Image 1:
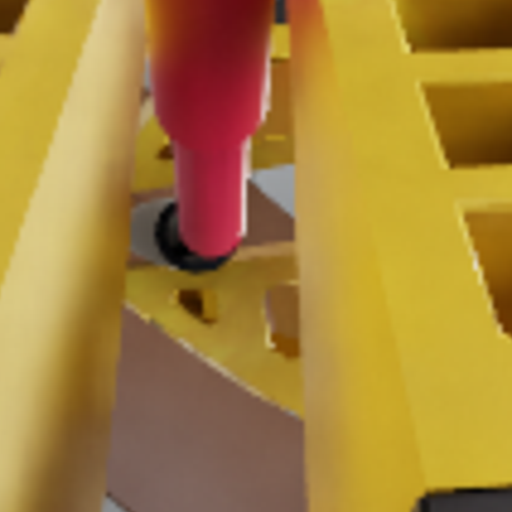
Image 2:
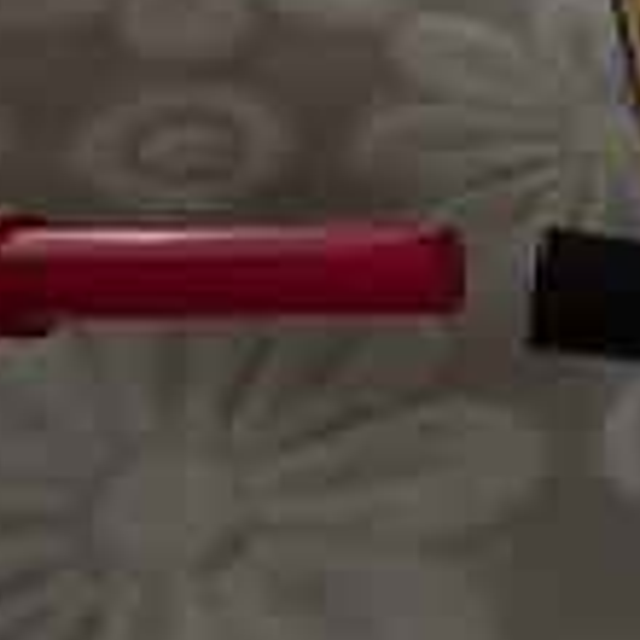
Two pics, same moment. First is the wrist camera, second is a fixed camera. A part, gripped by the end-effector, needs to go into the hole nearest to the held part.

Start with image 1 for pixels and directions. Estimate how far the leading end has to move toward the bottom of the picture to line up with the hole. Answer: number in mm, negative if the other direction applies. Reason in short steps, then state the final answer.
Leading end at (211,227), hole at (198,232)
Gap along the axis ≈ 6.7 mm
Pushed straight in, it lands at (200,227)
Its miss has a component of 5.5 px toward the top of the picture
Scale that way ≈ 7.84 px/mm
Offset = 5.5 / 7.84 = 0.7 mm
Final answer: 0.7

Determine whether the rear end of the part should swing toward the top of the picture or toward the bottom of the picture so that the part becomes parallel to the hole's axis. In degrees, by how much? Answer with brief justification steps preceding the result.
Leading end at (211,227)
50 mm back along its center line: (208,25)
If it were straight, that would be at (334,228)
The difference has a component of 206.9 px toward the top of the picture
At about 11.92 px/mm, that's 206.9 / 11.92 = 17.4 mm
Its rear end leans asin(17.4 / 50) = 20° that way, so its leading end points toward the bottom of the picture
Final answer: 20° down

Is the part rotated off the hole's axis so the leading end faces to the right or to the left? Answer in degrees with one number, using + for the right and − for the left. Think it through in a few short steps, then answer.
Leading end at (211,227)
50 mm back along its center line: (208,25)
If it were straight, that would be at (334,228)
The difference has a component of 112.5 px to the left
At about 11.96 px/mm, that's 112.5 / 11.96 = 9.4 mm
Its rear end leans asin(9.4 / 50) = 11° that way, so its leading end points to the right
Final answer: 11

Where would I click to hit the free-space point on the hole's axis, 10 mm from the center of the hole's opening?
(214,233)

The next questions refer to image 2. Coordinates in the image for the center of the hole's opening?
(535,288)

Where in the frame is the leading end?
(450,271)

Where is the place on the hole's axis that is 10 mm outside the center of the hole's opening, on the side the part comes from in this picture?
(405,271)

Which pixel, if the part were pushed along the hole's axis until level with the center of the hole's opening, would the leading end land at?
(535,282)

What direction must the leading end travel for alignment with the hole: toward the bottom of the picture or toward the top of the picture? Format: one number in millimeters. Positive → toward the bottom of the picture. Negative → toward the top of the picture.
0.4

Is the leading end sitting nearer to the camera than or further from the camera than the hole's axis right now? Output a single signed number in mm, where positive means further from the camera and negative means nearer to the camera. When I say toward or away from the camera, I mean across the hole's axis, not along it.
0.6
